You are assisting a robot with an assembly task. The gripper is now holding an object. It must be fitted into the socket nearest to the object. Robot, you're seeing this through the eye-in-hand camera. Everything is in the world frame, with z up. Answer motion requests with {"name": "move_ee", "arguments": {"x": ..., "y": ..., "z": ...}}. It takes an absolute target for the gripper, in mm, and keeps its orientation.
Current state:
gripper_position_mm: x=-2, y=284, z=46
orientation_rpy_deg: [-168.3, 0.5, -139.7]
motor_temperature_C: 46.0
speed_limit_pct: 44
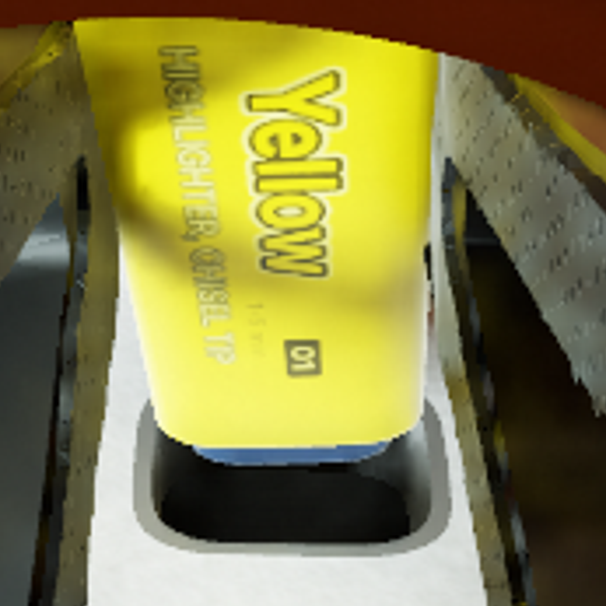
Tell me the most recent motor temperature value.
46.0 C
